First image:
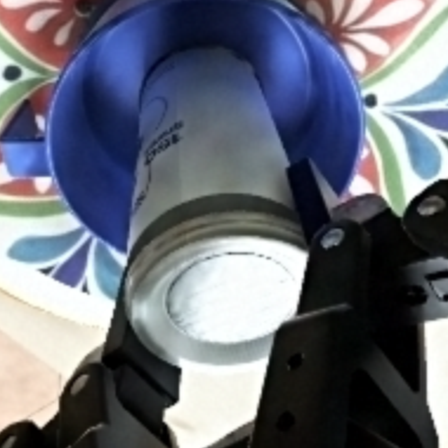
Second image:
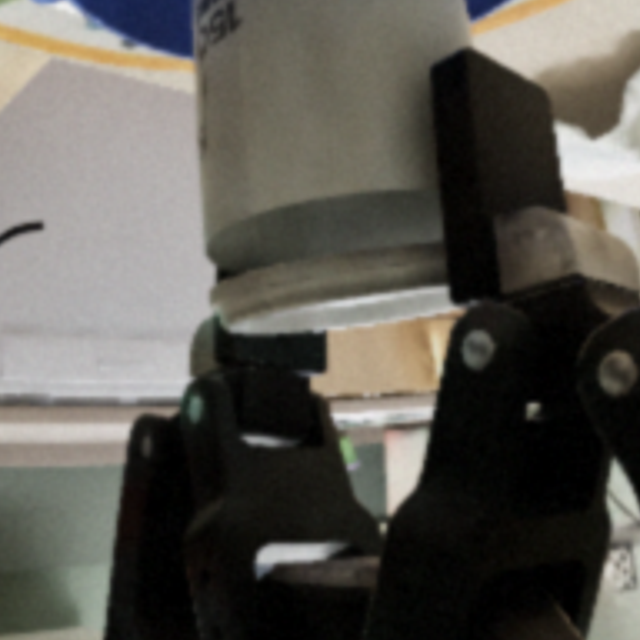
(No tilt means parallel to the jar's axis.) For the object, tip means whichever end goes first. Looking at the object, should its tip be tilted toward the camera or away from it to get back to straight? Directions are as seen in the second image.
away
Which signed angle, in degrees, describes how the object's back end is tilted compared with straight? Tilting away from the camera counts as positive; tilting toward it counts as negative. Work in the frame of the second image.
+5°
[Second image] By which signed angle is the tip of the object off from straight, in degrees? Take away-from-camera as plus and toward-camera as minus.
-5°
